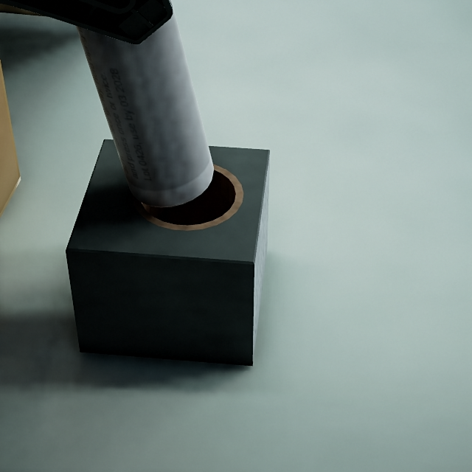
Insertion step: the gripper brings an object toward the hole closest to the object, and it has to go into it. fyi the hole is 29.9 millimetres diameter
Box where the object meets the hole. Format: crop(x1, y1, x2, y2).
crop(20, 0, 270, 250)
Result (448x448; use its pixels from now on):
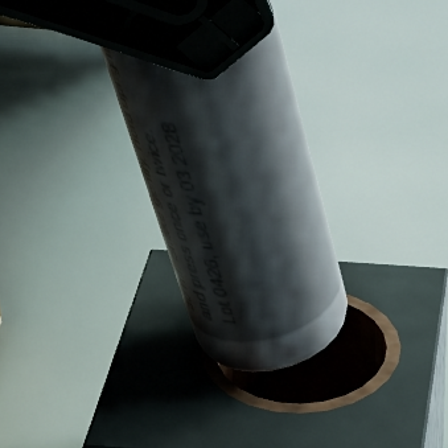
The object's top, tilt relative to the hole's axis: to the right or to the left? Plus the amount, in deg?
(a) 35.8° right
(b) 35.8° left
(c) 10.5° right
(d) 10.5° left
d
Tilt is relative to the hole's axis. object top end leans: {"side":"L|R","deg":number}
{"side":"L","deg":10.5}
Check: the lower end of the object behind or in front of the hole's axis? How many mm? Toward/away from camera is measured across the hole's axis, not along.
3.9 mm behind
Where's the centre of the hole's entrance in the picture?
(301, 348)
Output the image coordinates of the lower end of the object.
(274, 325)
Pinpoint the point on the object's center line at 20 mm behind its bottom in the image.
(248, 236)
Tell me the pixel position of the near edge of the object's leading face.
(276, 374)
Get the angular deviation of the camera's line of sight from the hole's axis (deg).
51.2
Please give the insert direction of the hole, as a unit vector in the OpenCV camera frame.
[0.00, 0.75, 0.66]
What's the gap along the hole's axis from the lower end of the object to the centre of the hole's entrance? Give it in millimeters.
2.2 mm
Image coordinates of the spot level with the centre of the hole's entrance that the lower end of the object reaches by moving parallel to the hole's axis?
(274, 335)
